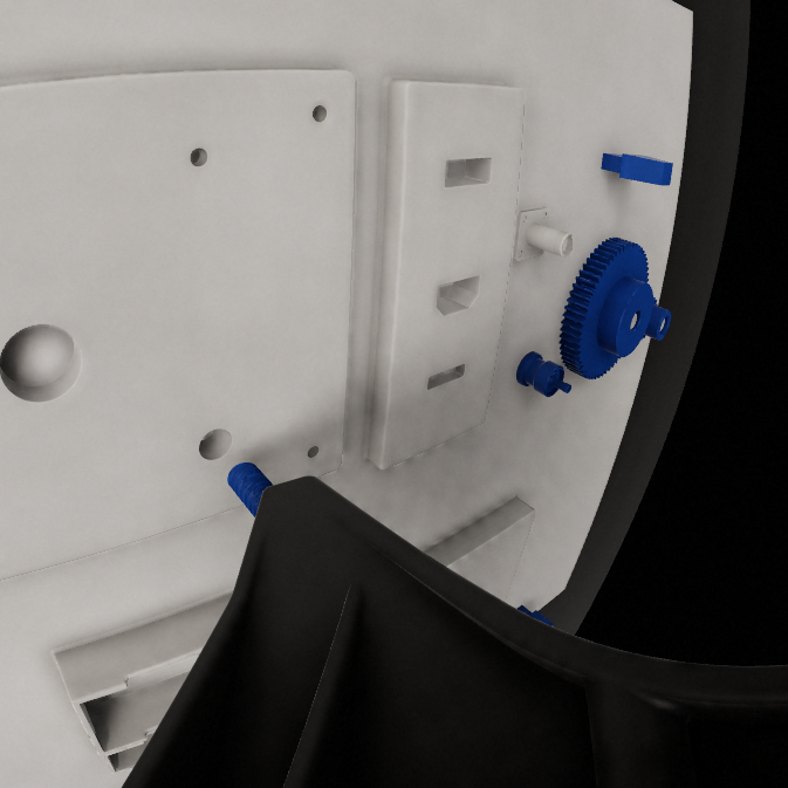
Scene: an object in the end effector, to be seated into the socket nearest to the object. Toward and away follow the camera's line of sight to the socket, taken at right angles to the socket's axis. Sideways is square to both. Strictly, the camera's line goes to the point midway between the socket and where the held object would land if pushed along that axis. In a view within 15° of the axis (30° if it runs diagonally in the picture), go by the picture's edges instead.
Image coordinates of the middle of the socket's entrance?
(216,444)

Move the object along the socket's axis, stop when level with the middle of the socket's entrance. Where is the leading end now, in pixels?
(226,456)

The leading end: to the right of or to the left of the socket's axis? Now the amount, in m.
Right, 0.0001 m

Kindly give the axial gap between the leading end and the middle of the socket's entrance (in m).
0.0088 m

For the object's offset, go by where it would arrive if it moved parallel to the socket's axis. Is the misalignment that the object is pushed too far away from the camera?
Yes

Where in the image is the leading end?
(242,475)

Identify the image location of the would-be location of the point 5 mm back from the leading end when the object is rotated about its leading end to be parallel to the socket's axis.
(252,487)

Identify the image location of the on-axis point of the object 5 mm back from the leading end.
(251,485)

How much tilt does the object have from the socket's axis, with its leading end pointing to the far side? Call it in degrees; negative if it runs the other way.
7
